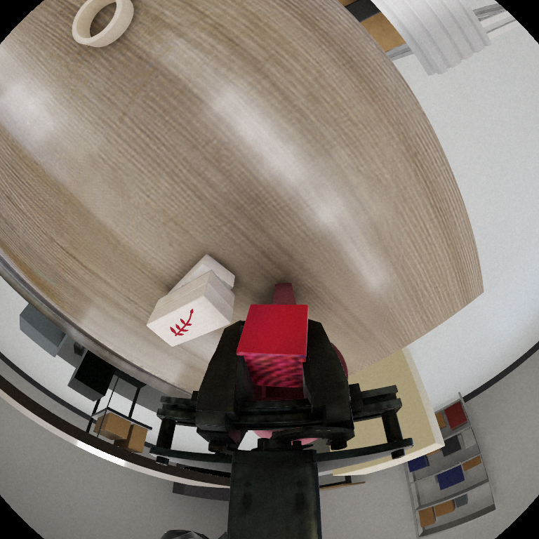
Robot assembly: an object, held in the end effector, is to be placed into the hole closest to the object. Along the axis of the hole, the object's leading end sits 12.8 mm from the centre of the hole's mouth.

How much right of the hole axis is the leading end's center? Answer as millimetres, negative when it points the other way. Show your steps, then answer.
Leading end at [280, 362], hole at [288, 372]
Gap along the axis ≈ 12.8 mm
Pushed straight in, it lands at [281, 374]
Its miss has a component of 6.2 px left
Scale that way ≈ 1.78 px/mm
Offset = 6.2 / 1.78 = 3.5 mm
So: -3.5
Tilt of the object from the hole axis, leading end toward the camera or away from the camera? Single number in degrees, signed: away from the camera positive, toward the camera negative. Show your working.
Leading end at [280, 362]
20 mm back along its center line: [276, 338]
If it were straight, that would be at [276, 339]
The difference has a component of 0.8 px away from the camera
At about 1.67 px/mm, that's 0.8 / 1.67 = 0.5 mm
Its tail end leans asin(0.5 / 20) = 1° that way, so its leading end points toward the camera
So: -1
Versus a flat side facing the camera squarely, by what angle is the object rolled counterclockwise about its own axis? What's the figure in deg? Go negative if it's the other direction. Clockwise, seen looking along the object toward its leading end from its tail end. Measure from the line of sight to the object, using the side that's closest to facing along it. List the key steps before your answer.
Across its leading end, its midline runs from [253, 361] to [307, 363]
Square to the camera, that would run from [253, 366] to [307, 358]
So it's rolled about 14° clockwise
So: -14
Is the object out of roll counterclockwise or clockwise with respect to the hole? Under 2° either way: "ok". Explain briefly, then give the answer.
Across its leading end, its midline runs from [253, 361] to [307, 363]
Matched to the hole, that would run from [253, 364] to [307, 360]
So it's rolled about 8° clockwise
So: clockwise
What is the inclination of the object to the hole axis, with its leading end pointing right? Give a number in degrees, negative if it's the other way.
0
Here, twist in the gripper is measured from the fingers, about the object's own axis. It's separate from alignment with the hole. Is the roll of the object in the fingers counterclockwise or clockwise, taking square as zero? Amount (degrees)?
clockwise, 8°
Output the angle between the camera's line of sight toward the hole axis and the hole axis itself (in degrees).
30°
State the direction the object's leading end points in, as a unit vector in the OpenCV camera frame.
[0.11, 0.83, 0.55]
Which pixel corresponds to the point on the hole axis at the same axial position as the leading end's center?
[286, 360]
